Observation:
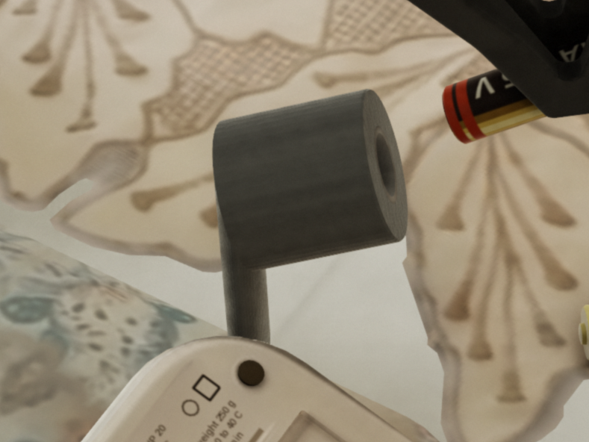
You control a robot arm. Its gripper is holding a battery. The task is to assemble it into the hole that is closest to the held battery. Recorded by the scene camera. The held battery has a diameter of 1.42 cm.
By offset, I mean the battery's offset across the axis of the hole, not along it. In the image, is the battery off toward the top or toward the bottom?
Top
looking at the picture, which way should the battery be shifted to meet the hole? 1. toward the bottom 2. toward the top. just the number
1
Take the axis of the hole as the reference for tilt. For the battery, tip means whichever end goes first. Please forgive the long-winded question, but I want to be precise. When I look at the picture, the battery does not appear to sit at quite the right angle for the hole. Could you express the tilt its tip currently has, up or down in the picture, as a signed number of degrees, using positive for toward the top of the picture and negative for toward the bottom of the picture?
-7°
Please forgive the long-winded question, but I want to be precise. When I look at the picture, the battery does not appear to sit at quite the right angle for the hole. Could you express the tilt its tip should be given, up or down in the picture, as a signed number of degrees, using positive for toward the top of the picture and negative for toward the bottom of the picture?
+7°
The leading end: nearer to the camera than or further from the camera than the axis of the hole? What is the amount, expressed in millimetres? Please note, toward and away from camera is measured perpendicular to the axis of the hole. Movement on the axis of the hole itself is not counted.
Nearer, 7 mm
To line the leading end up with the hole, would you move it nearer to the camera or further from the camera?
Further
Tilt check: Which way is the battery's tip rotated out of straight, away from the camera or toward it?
The tip is rotated 7° away from the camera.
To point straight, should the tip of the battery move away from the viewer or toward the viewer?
toward
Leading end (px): [453, 116]
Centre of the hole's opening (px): [385, 164]
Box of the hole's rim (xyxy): [376, 133, 395, 196]
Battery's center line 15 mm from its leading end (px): [512, 95]
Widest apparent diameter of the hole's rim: 65 px
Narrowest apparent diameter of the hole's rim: 14 px
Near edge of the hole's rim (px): [379, 166]
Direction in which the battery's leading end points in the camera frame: [-0.88, 0.30, 0.37]
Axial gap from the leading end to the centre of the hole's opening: 19 mm
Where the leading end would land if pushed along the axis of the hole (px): [373, 133]
